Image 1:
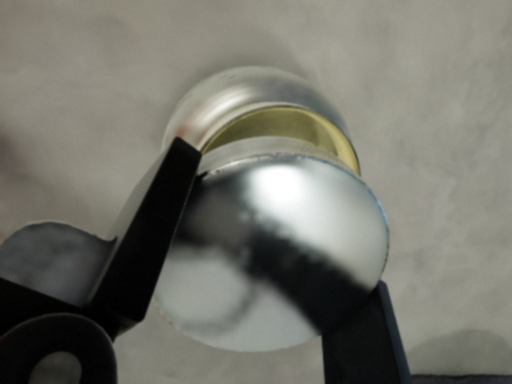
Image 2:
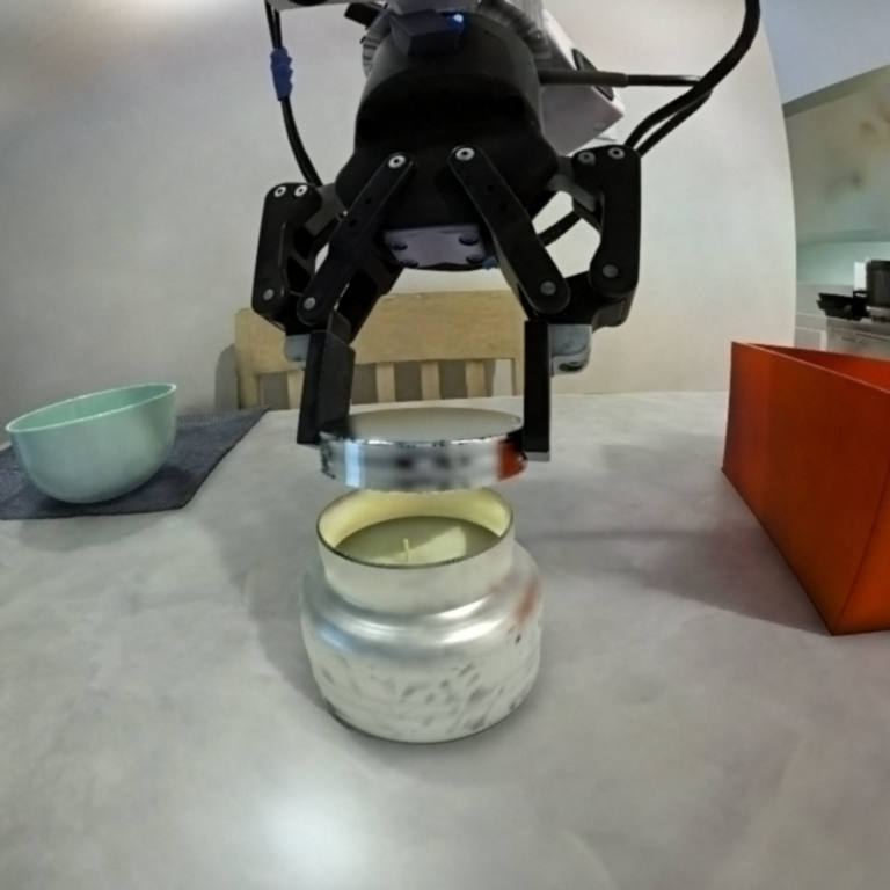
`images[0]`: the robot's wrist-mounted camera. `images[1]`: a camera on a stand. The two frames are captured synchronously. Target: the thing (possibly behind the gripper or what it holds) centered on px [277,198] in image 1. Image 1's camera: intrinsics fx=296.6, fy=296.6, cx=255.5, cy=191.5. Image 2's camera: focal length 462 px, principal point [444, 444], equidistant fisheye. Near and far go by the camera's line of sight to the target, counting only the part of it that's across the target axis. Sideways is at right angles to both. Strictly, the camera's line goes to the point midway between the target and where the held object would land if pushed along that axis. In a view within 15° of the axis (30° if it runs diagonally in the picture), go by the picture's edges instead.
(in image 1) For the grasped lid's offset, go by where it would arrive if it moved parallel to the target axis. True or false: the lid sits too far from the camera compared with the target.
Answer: True

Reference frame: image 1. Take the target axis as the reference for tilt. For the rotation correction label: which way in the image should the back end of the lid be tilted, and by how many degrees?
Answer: Right, 5°

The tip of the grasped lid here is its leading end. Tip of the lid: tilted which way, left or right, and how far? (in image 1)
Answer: 5° to the right

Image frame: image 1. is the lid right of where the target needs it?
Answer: no

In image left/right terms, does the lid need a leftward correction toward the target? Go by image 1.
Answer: No

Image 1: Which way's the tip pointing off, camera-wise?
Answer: Toward the camera.

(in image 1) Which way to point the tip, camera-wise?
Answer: Away from the camera.
